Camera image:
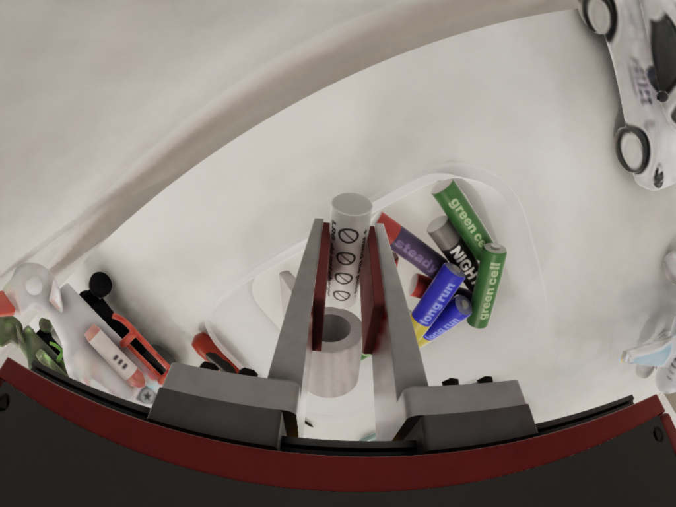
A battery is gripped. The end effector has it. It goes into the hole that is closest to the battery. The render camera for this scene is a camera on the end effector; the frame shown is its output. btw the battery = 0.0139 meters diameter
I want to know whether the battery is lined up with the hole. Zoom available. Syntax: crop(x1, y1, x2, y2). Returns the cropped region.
crop(230, 170, 420, 360)
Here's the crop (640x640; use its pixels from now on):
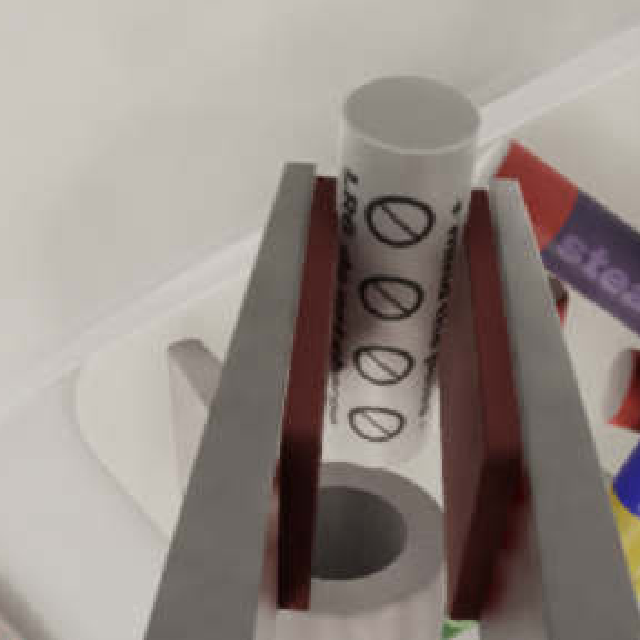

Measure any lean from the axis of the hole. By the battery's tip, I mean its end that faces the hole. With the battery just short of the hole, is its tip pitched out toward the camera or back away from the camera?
Back away from the camera

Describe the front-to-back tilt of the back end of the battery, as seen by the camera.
Leaning toward the camera

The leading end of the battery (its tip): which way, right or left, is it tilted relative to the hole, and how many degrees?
Left, 2°

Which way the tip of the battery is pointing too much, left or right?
It points too much to the left.
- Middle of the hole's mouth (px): (336, 530)
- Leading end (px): (375, 436)
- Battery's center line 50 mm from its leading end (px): (412, 109)
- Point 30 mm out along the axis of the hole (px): (340, 348)
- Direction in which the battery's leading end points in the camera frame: [-0.07, 0.74, 0.67]
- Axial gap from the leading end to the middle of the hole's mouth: 16 mm
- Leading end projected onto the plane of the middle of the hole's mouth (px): (370, 530)
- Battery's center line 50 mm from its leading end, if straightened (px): (391, 60)
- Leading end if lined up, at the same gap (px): (338, 437)
